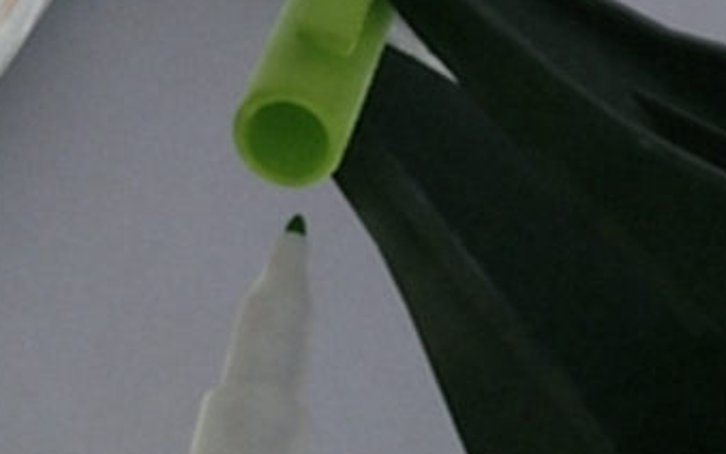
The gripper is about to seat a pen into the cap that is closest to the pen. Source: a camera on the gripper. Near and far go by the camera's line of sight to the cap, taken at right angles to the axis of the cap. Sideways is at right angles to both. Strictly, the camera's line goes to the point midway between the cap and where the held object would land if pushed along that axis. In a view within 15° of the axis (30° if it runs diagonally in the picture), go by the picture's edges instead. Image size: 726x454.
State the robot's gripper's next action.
Swing the pen's back end 8° left and 16° towards the camera, pivoting on its leading end. Move the pen 3.9 mm left and 6.4 mm towards the camera. Then guide it straight in.

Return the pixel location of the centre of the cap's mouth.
(287, 139)

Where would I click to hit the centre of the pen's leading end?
(299, 214)

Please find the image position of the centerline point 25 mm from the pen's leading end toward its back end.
(254, 424)

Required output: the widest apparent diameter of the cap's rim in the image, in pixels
86 px

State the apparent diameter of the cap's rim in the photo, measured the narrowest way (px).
72 px

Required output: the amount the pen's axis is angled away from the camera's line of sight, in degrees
52°

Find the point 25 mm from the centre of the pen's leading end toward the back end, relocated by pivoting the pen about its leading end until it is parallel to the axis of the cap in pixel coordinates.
(239, 369)

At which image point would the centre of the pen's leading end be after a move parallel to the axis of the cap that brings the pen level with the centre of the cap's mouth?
(303, 204)
